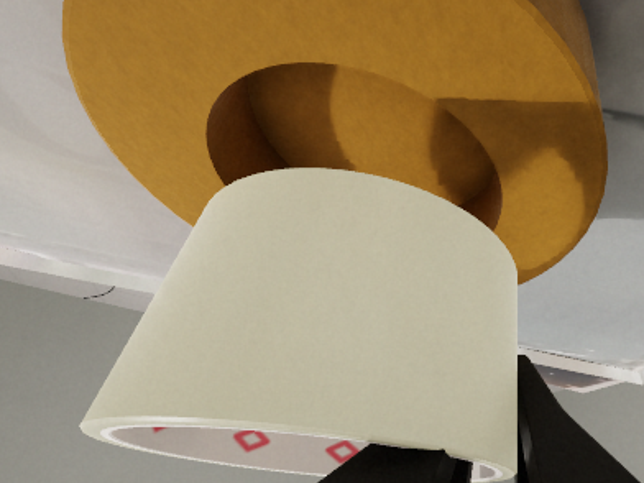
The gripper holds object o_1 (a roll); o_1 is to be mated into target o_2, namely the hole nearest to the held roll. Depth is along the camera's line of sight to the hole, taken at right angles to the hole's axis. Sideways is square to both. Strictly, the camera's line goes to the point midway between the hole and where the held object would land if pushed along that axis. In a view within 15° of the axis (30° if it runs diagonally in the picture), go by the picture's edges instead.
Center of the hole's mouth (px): [362, 196]
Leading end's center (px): [369, 276]
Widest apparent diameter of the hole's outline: 308 px
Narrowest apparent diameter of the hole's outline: 189 px
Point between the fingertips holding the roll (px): [496, 371]
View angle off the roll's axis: 61.4 degrees
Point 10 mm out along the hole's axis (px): [354, 221]
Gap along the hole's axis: 25 mm
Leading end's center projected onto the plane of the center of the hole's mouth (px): [386, 210]
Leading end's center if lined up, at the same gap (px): [341, 263]
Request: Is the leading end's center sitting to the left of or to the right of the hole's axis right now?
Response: Right
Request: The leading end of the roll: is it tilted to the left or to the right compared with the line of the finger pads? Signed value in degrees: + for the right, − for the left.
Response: -0.3
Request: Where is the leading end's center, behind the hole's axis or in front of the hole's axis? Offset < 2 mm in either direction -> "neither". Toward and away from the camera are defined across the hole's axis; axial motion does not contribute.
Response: Behind
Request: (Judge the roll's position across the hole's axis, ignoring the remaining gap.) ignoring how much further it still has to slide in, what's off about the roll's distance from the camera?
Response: it's too far
